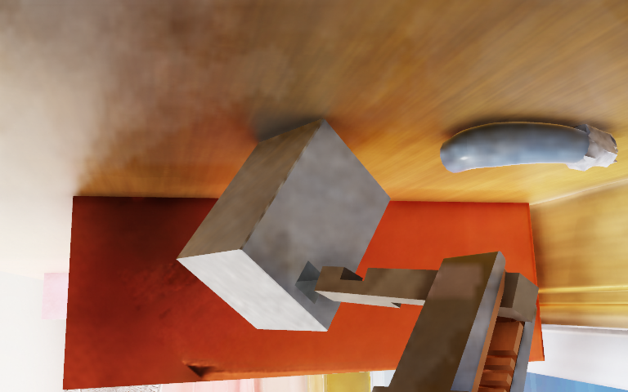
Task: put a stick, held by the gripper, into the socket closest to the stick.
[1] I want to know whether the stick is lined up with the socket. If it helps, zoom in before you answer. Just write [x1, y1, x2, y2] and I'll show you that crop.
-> [250, 210, 390, 350]
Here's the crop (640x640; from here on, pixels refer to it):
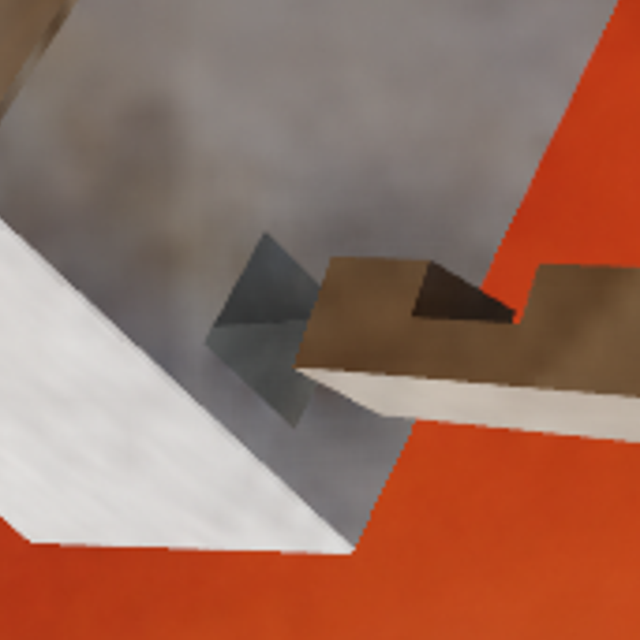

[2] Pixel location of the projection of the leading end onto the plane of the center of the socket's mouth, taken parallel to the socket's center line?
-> (278, 340)

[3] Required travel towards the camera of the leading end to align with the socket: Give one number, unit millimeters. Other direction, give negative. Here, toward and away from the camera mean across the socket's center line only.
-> -0.2

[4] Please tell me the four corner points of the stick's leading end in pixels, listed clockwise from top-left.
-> (331, 256), (416, 305), (379, 414), (292, 367)

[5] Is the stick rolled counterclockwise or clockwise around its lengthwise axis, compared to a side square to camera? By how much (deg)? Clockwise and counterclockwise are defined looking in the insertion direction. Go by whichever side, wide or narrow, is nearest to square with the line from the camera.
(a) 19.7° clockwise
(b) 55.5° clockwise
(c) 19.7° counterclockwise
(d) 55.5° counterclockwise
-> a

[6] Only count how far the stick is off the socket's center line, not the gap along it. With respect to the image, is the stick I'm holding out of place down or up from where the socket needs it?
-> down

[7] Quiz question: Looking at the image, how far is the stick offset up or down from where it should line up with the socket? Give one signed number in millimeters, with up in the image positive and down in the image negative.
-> -0.8 mm

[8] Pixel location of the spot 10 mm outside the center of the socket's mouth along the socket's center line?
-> (369, 324)

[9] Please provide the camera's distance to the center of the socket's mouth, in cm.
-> 19.7 cm

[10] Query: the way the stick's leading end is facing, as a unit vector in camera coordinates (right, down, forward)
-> [-0.62, 0.08, 0.78]

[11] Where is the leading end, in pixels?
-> (355, 335)

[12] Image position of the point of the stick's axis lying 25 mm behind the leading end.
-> (597, 352)

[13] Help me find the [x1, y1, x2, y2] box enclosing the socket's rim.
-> [203, 230, 352, 429]

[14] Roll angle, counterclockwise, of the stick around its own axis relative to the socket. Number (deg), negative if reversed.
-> +13.8

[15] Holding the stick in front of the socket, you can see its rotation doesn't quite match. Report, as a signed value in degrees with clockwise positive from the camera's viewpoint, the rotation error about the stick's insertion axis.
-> -13.8 degrees

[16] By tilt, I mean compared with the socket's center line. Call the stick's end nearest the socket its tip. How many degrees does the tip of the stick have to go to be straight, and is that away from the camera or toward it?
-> 3.4°, toward the camera

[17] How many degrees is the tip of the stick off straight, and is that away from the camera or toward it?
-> 3.4°, away from the camera

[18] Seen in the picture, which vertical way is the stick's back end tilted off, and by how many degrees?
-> Down, 4.7°

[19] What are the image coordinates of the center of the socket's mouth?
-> (280, 329)
